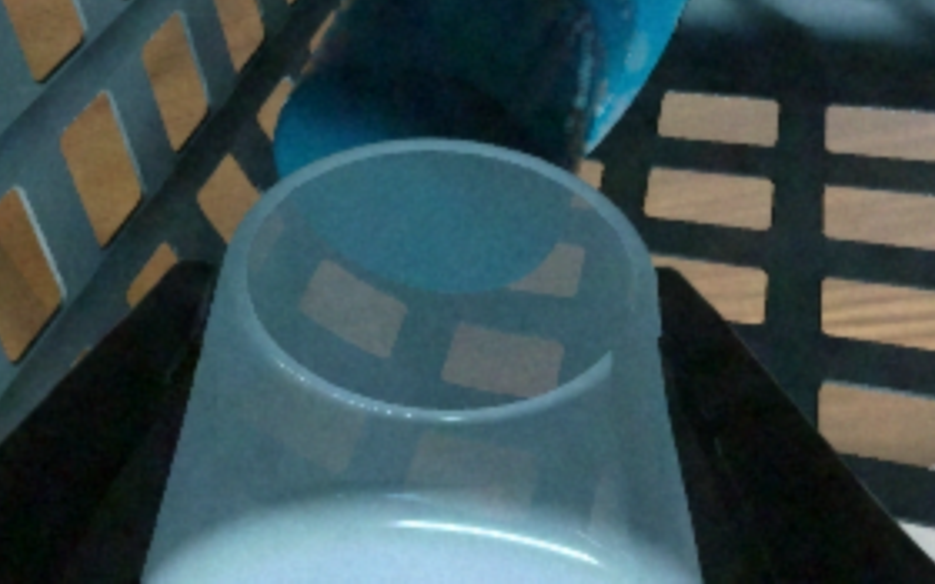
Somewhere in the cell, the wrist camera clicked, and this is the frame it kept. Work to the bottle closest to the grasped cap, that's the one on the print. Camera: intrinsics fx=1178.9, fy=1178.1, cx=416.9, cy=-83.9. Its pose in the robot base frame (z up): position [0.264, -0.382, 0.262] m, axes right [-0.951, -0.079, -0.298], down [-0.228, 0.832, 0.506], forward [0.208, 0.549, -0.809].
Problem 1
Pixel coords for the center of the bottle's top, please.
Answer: (410, 192)
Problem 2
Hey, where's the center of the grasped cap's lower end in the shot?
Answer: (438, 291)
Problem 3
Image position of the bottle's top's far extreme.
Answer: (375, 284)
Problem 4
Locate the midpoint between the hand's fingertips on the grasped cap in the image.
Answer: (434, 353)
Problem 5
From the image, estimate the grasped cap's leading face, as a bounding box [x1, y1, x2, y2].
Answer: [224, 132, 657, 422]
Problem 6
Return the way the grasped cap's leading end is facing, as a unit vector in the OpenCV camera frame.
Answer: [0.06, -0.54, 0.84]
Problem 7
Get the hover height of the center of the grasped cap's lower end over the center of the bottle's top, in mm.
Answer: 9 mm
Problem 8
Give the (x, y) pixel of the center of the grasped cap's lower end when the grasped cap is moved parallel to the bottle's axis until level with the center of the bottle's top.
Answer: (470, 207)
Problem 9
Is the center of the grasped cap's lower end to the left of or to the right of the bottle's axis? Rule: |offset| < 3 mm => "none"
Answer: right
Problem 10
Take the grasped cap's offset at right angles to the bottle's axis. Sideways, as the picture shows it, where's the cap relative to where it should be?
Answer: Too far right
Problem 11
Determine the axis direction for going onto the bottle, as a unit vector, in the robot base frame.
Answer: [0.00, 0.00, -1.00]
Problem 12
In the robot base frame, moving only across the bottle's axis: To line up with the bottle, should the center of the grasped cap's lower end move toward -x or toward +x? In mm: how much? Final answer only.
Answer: +x, 5 mm
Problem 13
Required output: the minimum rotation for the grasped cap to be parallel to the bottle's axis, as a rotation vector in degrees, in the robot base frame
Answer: [0, 14, 0]
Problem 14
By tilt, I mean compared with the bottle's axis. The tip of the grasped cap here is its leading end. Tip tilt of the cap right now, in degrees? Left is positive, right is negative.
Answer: +14°
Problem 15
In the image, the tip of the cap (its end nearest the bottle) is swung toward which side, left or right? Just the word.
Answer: left
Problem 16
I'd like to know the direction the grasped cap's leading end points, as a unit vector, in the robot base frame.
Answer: [0.25, 0.00, -0.97]
